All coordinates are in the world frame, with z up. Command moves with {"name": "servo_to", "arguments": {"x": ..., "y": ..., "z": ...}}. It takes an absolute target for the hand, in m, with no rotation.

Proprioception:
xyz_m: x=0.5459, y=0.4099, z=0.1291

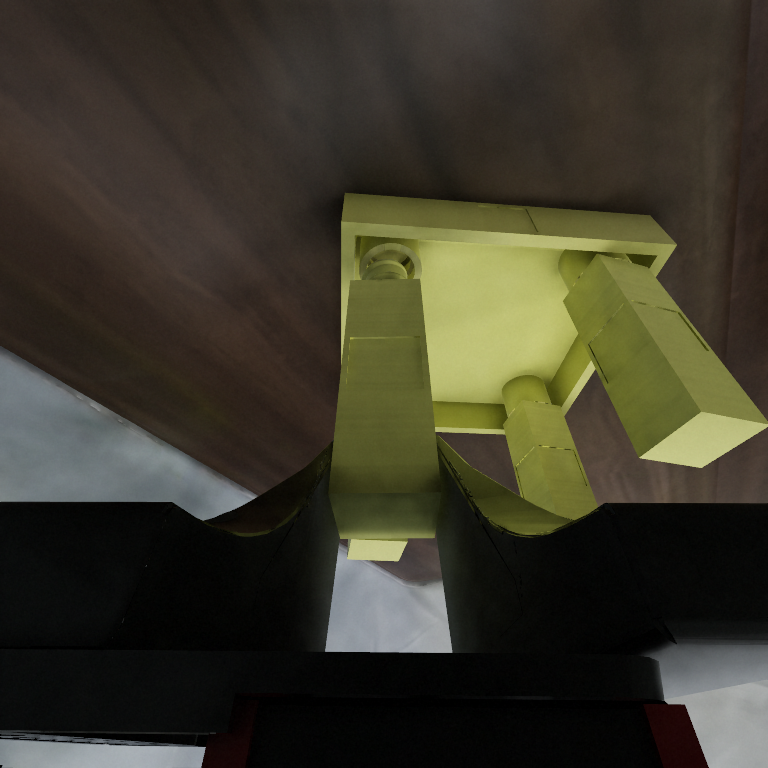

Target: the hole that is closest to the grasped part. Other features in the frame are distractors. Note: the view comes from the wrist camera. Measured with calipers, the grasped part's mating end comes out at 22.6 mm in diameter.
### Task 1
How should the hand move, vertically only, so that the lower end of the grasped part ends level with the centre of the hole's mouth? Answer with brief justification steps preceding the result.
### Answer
Now at x=0.5459, y=0.4099, z=0.1291
Move by x=0.0000, y=0.0000, z=-0.0078
x: 0.5459 + 0.0000 = 0.5459
y: 0.4099 + 0.0000 = 0.4099
z: 0.1291 - 0.0078 = 0.1213
Answer: {"name": "servo_to", "arguments": {"x": 0.5459, "y": 0.4099, "z": 0.1213}}
